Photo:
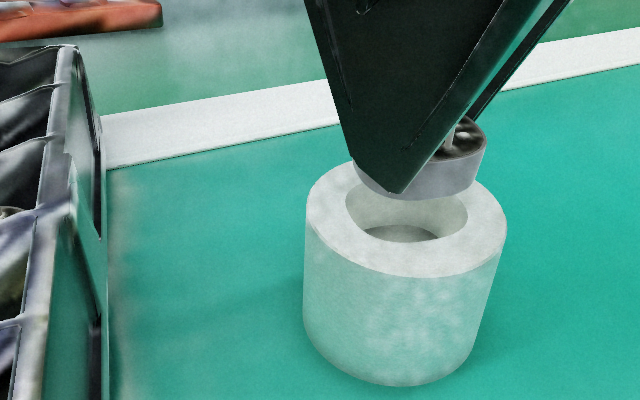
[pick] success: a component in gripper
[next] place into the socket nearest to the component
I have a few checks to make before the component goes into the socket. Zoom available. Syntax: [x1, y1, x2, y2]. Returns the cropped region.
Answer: [310, 130, 530, 350]
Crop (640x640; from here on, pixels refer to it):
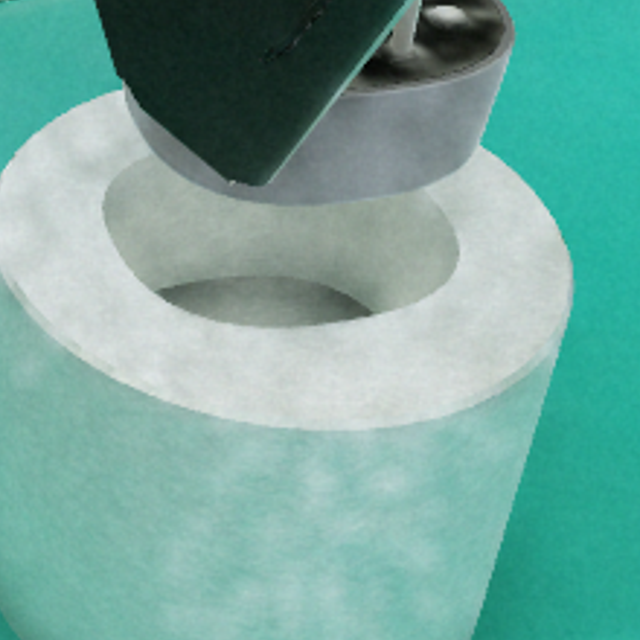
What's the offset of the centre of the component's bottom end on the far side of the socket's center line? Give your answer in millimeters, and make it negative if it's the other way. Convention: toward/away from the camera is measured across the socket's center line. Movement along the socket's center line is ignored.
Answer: -2.2
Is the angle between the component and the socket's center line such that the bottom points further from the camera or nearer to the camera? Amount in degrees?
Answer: 1° further
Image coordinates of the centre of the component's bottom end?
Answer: (297, 118)
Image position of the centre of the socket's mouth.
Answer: (279, 223)
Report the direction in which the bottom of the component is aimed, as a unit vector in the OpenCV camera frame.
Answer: [-0.05, 0.80, 0.59]
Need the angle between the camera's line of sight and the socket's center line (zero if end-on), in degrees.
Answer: 54
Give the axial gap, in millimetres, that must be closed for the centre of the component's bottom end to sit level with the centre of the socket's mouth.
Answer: 11.6 mm
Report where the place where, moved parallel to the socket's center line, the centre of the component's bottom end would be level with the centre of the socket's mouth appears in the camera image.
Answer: (278, 239)
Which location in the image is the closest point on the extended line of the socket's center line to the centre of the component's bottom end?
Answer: (298, 103)
